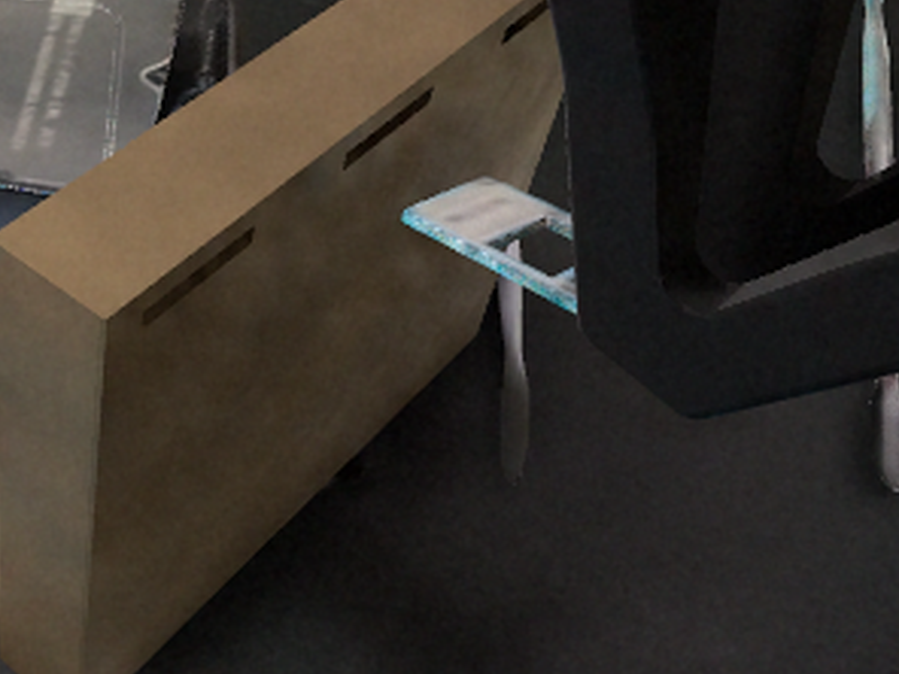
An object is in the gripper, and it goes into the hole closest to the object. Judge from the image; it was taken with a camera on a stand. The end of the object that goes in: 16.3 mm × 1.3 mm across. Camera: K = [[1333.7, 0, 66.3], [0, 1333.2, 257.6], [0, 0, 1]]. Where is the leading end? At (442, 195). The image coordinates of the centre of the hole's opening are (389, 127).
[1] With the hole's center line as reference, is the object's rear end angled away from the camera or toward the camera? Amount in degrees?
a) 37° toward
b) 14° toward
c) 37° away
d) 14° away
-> b
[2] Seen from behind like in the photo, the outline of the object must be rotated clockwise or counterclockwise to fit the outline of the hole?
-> counterclockwise
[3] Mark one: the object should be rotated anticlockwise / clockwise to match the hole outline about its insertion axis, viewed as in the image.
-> anticlockwise
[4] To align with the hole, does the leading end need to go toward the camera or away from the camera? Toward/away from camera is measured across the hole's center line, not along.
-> Toward
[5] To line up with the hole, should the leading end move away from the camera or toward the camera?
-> Toward
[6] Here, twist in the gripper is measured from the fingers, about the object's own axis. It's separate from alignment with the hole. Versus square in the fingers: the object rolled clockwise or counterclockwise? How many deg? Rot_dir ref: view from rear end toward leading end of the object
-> Clockwise, 12°
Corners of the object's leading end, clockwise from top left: (398, 208), (486, 173), (484, 183), (396, 218)
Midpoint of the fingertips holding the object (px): (689, 326)
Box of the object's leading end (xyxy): [396, 173, 486, 218]
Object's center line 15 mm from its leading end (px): (550, 250)
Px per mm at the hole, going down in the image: 8.9
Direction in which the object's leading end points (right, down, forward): [-0.60, -0.43, 0.68]
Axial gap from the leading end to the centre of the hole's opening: 7 mm
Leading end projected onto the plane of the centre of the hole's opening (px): (393, 167)
